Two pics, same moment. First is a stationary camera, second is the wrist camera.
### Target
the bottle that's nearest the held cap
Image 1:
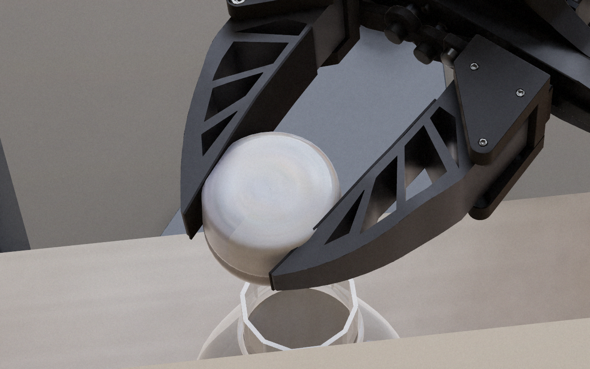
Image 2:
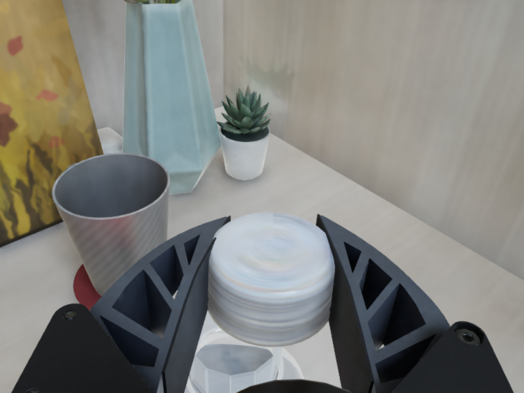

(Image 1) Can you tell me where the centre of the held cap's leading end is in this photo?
(274,223)

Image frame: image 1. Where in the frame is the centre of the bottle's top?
(299,300)

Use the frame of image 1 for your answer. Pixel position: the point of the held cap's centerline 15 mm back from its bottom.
(271,198)

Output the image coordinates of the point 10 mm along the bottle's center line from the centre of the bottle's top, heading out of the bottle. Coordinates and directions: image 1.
(298,283)

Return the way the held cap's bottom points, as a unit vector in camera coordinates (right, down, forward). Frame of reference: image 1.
[0.06, 0.48, 0.87]

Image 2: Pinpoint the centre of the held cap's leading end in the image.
(269,296)

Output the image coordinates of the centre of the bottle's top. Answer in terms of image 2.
(234,334)

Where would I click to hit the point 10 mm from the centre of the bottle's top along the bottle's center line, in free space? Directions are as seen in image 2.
(234,317)

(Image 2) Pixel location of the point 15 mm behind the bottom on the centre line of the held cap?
(271,261)

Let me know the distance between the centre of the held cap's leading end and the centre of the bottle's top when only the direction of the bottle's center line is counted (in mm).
27.0

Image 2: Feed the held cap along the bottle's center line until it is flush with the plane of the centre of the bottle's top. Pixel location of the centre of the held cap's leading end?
(265,346)

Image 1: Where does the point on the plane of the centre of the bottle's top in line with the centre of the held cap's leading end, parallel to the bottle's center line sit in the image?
(277,269)

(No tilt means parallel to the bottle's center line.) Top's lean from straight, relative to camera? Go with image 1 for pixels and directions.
3° toward the camera.

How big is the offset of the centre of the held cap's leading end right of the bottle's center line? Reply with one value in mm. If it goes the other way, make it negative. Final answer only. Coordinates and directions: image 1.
-6.2

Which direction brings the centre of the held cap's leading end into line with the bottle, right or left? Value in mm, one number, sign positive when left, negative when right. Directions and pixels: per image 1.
-6.2

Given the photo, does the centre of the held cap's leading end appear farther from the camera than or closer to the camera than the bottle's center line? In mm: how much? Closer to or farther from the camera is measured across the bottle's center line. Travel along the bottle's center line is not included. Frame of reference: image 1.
10.7 mm farther

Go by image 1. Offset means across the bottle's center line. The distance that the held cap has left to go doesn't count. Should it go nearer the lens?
Yes

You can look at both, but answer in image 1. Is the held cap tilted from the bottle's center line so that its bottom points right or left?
right

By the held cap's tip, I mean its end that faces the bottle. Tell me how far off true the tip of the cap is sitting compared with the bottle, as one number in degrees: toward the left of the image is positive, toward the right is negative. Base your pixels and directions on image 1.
-2°

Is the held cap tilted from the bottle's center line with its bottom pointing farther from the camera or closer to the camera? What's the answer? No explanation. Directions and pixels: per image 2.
closer

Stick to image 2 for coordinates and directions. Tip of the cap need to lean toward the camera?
No

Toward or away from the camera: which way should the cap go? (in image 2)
Away from the camera

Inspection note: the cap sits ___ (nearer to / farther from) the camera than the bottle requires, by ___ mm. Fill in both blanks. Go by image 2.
Nearer to, 4.6 mm
